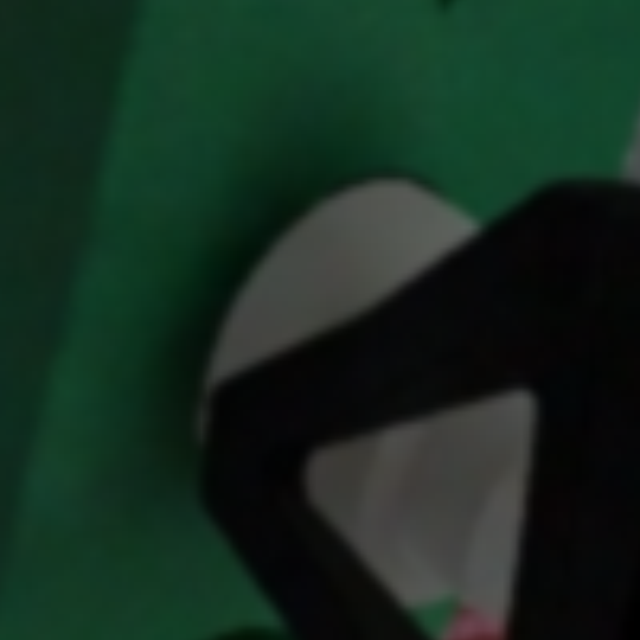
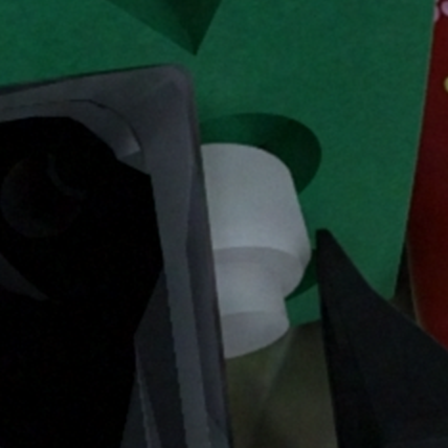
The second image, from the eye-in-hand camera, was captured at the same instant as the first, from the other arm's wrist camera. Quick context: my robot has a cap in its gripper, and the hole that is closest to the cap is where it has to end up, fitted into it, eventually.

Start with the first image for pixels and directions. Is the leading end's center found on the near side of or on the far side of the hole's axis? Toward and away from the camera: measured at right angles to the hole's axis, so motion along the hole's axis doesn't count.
Near side
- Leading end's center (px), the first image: (339, 358)
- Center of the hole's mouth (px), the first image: (342, 346)
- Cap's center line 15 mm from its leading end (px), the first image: (429, 426)
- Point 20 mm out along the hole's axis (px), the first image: (459, 434)
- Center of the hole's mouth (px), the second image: (230, 176)
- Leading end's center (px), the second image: (198, 204)
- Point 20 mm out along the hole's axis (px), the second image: (249, 249)
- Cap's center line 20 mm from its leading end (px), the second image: (215, 281)
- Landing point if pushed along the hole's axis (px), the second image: (193, 181)
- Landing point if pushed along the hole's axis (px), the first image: (300, 330)
